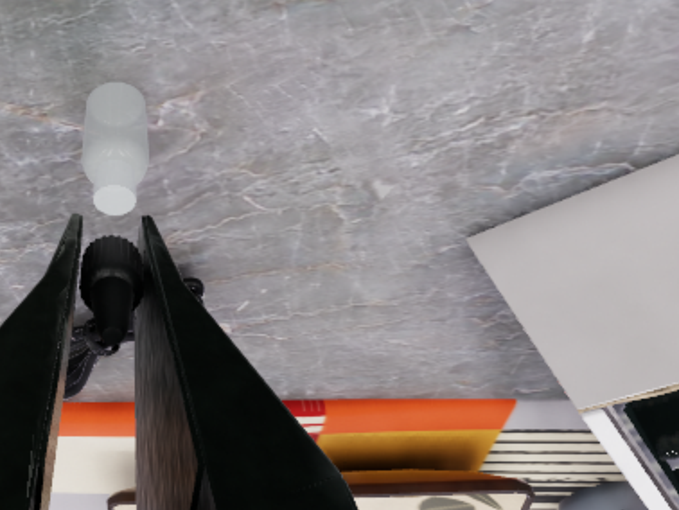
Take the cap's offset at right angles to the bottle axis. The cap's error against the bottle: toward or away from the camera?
Away

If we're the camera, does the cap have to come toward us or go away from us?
toward us

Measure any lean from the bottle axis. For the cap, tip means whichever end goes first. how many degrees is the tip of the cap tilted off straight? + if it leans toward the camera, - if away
-19°
